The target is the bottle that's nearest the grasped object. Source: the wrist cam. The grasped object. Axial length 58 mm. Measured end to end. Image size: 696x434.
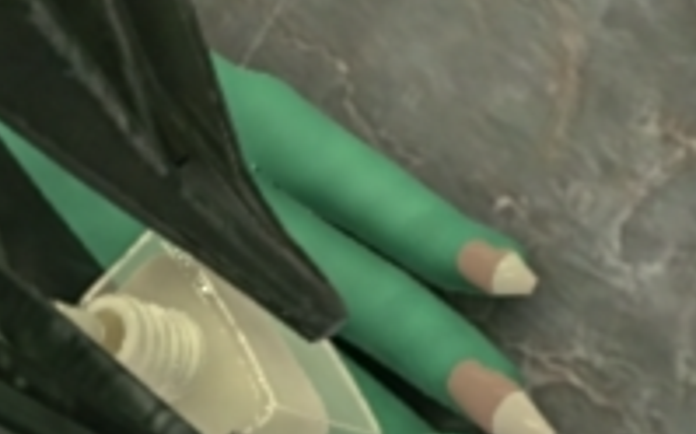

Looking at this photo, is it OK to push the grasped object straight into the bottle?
Yes. It's lined up and straight, so push it straight in.

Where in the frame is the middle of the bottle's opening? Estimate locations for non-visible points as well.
(104, 334)

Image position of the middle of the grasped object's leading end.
(99, 333)

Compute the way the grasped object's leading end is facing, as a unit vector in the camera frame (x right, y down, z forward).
[0.67, 0.30, 0.68]

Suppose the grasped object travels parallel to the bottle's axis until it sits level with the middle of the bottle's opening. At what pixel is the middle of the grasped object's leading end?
(105, 335)
